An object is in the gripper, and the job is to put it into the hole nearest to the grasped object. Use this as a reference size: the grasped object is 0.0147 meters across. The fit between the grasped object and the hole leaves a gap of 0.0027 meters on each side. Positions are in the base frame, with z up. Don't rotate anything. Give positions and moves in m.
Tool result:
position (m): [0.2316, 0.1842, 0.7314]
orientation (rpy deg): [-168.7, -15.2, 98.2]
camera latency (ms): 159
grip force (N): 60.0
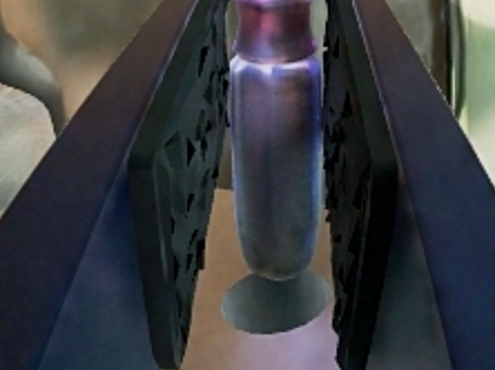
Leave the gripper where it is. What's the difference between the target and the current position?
[0.0000, 0.0000, 0.0000]
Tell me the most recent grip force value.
60.0 N
